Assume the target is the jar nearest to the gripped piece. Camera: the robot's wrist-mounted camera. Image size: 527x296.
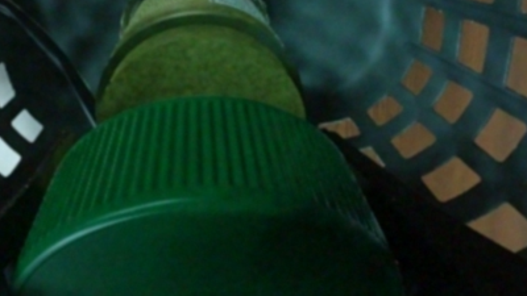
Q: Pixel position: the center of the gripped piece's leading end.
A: x=203, y=215
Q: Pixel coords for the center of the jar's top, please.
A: x=201, y=136
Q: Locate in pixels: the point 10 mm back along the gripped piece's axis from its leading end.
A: x=204, y=266
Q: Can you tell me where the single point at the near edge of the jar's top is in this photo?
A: x=199, y=37
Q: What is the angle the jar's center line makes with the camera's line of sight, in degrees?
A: 38
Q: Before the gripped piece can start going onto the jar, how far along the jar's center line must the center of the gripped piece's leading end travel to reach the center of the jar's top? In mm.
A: 21 mm
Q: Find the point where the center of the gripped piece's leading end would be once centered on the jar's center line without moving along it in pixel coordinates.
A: x=203, y=199
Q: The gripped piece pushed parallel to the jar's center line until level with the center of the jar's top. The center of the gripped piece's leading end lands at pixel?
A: x=201, y=149
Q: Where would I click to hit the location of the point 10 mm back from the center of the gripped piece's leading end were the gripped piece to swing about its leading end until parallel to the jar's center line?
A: x=204, y=262
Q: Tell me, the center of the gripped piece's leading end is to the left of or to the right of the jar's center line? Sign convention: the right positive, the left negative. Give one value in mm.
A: 0
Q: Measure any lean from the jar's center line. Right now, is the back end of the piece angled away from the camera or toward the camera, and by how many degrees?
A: Away from the camera, 6 degrees
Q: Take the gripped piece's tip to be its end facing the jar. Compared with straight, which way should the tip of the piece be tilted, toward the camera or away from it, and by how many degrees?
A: Away from the camera, 6°
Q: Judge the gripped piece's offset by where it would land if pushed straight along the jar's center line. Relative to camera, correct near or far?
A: Near
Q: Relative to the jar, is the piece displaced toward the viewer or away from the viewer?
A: Away from the viewer
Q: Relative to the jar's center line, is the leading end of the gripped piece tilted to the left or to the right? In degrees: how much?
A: 0°
